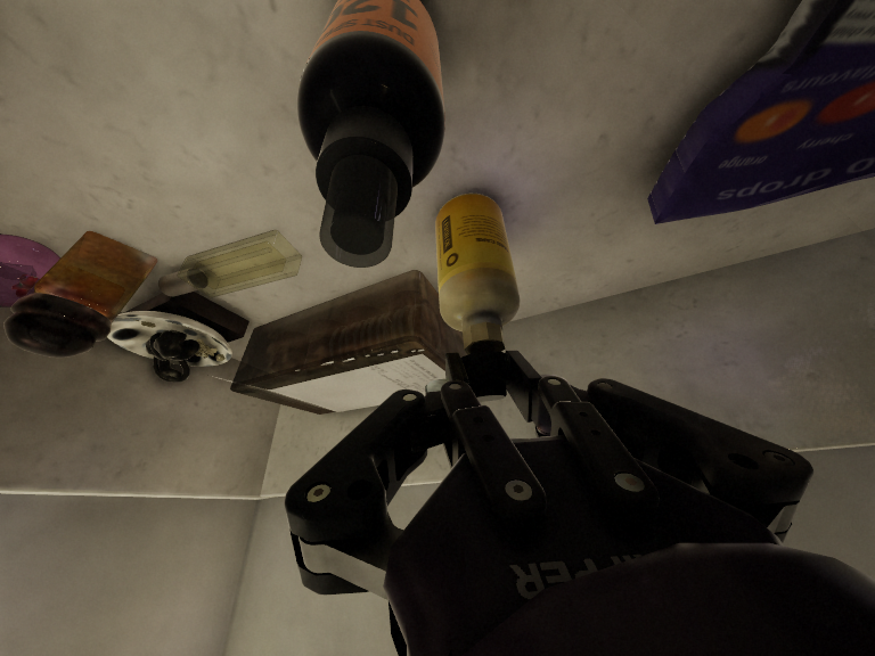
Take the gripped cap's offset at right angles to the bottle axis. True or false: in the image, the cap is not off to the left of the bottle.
False
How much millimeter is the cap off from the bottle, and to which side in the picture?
2 mm to the left
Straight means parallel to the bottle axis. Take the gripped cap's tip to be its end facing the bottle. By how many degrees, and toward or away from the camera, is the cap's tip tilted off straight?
9 degrees, toward the camera.
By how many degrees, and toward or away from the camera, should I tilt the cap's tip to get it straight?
9 degrees, away from the camera.
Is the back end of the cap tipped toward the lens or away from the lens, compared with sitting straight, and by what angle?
Away from the lens, 9°
